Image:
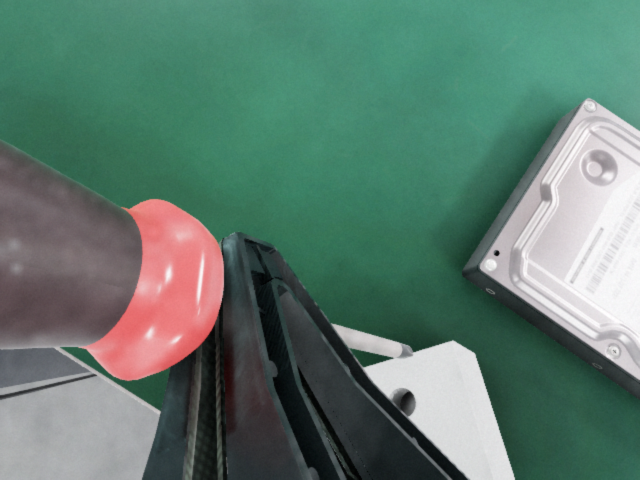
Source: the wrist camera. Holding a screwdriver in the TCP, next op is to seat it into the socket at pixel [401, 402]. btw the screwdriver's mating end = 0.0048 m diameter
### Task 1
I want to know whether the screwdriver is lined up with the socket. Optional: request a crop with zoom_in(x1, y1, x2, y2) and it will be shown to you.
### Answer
zoom_in(350, 280, 520, 450)
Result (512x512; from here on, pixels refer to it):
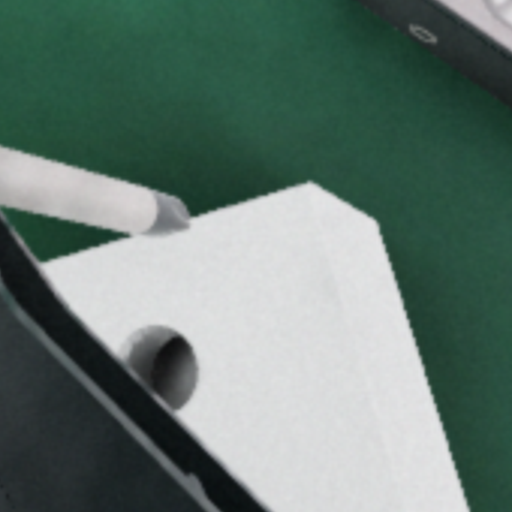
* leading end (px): (186, 222)
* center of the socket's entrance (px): (156, 369)
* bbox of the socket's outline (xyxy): [115, 324, 198, 416]
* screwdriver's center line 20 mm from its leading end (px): (110, 201)
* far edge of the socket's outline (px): (116, 357)
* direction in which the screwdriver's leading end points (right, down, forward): [0.51, 0.28, 0.81]
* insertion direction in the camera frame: [0.47, 0.31, 0.82]
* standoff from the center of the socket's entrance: 27.2 mm
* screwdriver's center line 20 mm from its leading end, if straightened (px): (118, 194)
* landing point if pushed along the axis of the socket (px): (259, 253)
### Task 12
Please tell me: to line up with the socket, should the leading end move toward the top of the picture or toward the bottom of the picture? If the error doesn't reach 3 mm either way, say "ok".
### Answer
down
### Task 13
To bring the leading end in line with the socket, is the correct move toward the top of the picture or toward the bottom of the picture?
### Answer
down
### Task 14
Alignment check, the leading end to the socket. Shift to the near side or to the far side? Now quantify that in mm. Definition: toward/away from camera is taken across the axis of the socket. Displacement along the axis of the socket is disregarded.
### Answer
9.4 mm to the far side
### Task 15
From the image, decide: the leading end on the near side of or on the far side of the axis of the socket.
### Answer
near side
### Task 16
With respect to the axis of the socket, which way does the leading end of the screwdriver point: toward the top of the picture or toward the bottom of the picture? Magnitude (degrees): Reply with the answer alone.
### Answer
2° up
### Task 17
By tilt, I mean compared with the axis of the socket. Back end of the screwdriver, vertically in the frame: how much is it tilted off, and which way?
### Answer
2°, down
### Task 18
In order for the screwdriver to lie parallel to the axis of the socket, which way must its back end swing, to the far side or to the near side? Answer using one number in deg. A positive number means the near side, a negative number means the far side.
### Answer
2
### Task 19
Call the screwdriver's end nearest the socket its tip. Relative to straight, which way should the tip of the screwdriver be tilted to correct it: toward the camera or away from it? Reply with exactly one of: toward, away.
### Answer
away
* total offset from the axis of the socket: 19.3 mm
